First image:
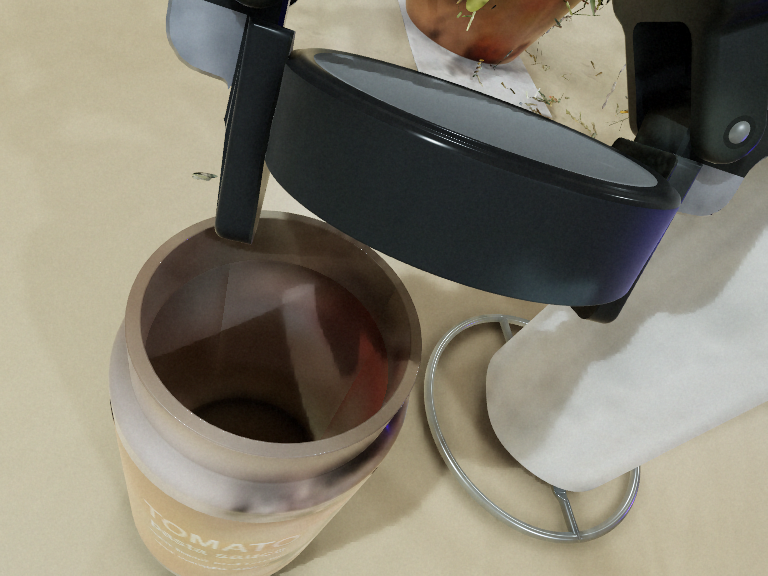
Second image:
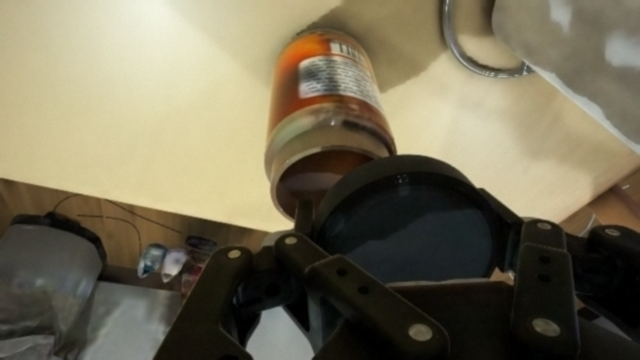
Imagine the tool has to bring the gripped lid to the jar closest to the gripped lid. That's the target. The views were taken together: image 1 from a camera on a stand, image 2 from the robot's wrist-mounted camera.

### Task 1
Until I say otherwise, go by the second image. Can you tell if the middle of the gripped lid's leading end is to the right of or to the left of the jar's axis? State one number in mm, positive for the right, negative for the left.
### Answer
26.5
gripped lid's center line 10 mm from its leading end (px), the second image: (402, 248)
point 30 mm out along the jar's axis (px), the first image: (315, 221)
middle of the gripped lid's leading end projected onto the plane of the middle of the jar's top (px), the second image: (383, 176)
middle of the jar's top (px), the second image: (333, 193)
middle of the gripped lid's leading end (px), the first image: (449, 200)
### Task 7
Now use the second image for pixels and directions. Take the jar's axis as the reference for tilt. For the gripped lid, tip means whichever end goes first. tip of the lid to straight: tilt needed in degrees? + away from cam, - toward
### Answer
-20°
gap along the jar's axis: 35.0 mm
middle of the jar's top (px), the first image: (287, 313)
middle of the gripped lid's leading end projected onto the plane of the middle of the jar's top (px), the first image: (392, 301)
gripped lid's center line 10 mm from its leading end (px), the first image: (468, 152)
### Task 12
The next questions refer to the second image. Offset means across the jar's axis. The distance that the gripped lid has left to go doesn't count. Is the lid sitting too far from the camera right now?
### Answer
No
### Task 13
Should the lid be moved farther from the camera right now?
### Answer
Yes
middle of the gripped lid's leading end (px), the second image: (397, 234)
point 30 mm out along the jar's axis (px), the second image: (338, 241)
